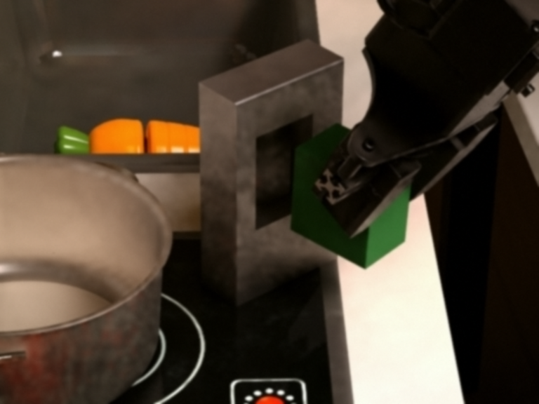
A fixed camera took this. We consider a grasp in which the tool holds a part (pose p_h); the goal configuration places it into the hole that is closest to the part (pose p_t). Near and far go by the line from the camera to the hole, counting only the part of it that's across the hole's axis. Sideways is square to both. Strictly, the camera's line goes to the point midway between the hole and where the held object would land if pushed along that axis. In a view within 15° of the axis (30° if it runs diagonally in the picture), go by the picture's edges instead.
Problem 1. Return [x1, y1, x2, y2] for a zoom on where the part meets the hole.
[220, 70, 430, 280]
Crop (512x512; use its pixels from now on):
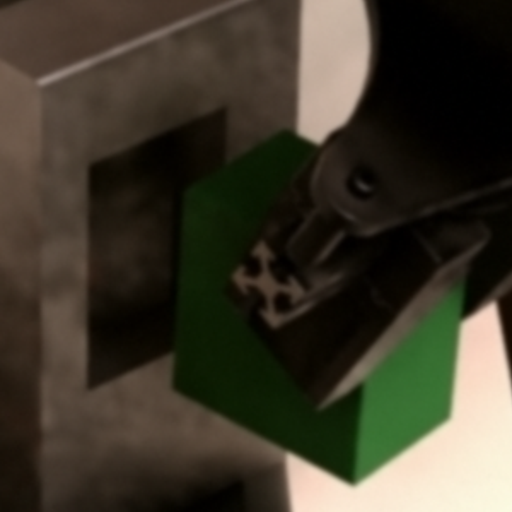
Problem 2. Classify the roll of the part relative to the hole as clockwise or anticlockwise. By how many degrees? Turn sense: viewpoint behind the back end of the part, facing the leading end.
0°
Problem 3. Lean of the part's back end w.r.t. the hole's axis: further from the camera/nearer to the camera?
Further
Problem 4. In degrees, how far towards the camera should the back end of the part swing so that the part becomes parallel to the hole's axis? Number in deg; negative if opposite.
9
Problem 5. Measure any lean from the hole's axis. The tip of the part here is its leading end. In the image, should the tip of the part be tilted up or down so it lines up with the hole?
up
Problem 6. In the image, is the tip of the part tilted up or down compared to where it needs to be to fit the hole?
down
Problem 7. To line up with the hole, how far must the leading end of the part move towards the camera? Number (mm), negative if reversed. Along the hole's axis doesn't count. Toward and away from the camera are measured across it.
5.3
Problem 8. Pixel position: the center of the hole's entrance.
(156, 249)
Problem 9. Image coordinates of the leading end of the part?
(227, 259)
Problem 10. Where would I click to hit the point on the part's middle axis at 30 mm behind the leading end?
(374, 334)
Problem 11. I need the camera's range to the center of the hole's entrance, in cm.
73.8 cm
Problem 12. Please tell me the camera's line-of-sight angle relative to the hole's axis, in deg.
50°
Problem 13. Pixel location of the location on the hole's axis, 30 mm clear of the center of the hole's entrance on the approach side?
(282, 326)
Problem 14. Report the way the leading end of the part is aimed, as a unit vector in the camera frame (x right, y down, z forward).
[-0.76, -0.40, 0.51]
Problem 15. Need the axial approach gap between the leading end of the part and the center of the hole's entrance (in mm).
9.3 mm
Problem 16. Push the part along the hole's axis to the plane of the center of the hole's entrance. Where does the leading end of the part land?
(189, 235)
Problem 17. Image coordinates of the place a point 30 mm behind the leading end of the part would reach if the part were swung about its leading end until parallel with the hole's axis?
(355, 336)
